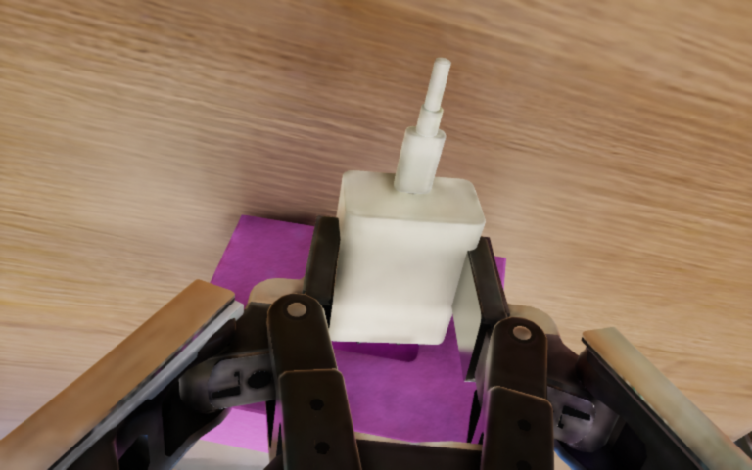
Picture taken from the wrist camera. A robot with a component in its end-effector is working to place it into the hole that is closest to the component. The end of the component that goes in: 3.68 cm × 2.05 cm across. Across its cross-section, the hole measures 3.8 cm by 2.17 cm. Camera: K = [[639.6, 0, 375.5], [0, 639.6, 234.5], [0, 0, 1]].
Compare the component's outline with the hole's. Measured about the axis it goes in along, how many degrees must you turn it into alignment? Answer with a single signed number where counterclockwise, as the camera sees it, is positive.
-16 degrees
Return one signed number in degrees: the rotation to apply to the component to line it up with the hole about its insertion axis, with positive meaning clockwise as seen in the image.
16
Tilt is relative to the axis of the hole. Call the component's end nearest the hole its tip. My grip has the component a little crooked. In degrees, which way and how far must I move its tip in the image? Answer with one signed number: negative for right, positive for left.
-8°
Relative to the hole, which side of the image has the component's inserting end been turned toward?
Left
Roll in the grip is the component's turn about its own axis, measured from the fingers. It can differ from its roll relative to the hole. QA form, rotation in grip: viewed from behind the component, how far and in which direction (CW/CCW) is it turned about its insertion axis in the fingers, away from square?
7° CCW
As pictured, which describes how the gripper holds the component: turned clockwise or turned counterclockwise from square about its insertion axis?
It's held turned counterclockwise from square.
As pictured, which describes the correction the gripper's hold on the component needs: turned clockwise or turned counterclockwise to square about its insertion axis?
It needs to be turned clockwise.
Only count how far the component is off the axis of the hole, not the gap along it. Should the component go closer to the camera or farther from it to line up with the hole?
Farther
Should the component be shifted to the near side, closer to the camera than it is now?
No
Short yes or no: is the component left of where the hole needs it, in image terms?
No
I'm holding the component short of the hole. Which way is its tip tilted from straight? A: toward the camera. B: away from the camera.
A
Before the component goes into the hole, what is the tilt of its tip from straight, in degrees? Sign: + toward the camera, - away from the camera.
+8°
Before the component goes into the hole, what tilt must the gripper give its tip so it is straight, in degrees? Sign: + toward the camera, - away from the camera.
-8°
